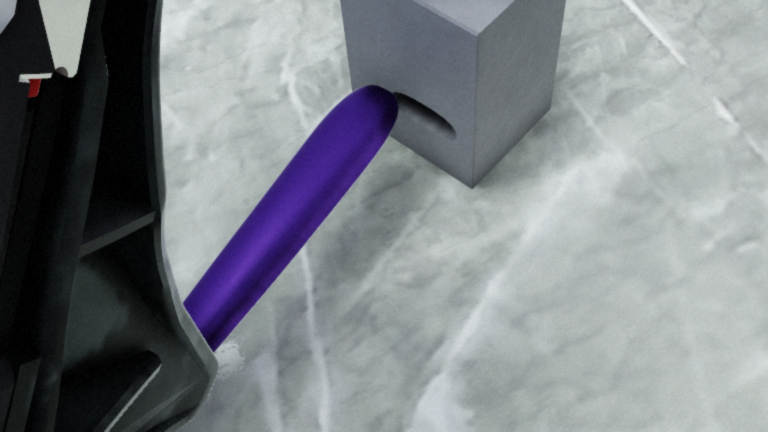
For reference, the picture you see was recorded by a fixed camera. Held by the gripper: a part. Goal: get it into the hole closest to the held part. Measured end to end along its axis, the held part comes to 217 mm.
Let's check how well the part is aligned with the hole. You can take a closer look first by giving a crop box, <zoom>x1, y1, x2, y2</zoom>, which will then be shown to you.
<zoom>180, 0, 490, 310</zoom>
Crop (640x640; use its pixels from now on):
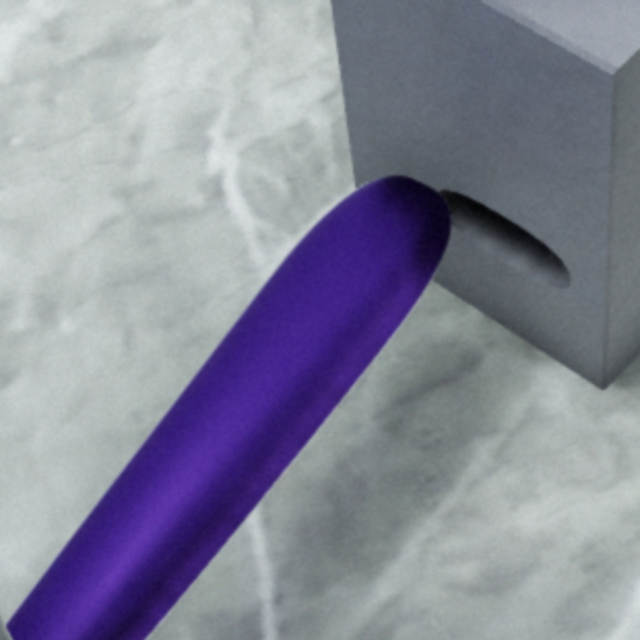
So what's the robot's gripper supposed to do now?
Tilt the part's back end 8° up in the image and 4° away from the camera, pivoting on its leading end. Shift the part 11.7 mm down in the image and 7.1 mm away from the camera. Then guide it straight in.
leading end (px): (421, 187)
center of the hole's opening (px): (502, 238)
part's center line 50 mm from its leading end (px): (185, 486)
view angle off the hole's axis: 61°
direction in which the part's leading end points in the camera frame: [0.53, -0.73, 0.43]
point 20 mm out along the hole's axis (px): (400, 336)
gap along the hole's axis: 7.3 mm
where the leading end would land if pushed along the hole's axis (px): (459, 152)
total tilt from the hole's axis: 9°
